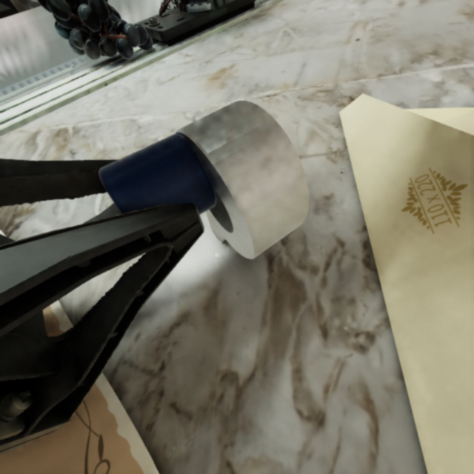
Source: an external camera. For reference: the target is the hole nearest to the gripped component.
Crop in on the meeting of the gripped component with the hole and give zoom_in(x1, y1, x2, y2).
zoom_in(60, 30, 320, 290)
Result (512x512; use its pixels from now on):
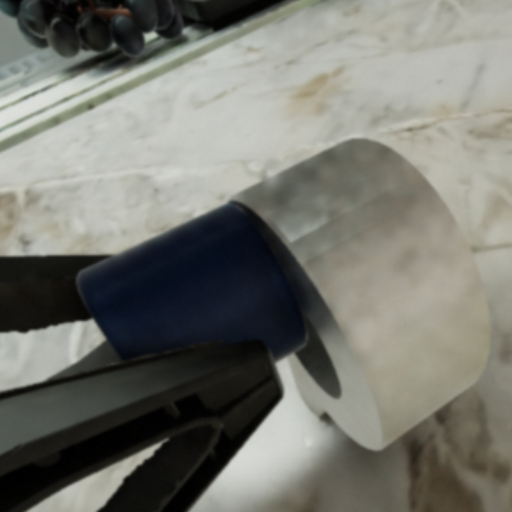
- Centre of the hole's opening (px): (300, 338)
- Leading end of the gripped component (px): (266, 280)
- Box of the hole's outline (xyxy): [260, 271, 341, 398]
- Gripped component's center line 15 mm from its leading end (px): (187, 321)
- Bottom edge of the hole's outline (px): (335, 398)
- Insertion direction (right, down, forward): [0.81, -0.54, 0.22]
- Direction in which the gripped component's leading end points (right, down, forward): [0.81, -0.53, 0.24]
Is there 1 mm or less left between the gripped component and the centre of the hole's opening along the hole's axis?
Yes
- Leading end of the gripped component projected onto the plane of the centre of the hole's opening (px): (270, 278)
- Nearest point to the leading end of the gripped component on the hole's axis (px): (296, 341)
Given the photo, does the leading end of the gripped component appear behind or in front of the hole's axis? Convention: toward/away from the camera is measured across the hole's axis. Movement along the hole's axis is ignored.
In front
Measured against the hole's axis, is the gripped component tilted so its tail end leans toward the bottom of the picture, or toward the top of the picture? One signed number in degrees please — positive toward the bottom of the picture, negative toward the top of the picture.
-1.1
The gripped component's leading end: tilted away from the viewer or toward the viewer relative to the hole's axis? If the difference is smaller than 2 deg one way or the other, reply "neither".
neither
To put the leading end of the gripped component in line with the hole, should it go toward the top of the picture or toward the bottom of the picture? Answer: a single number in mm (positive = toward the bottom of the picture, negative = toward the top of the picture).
11.9
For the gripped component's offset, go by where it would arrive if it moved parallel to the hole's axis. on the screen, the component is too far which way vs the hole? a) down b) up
b
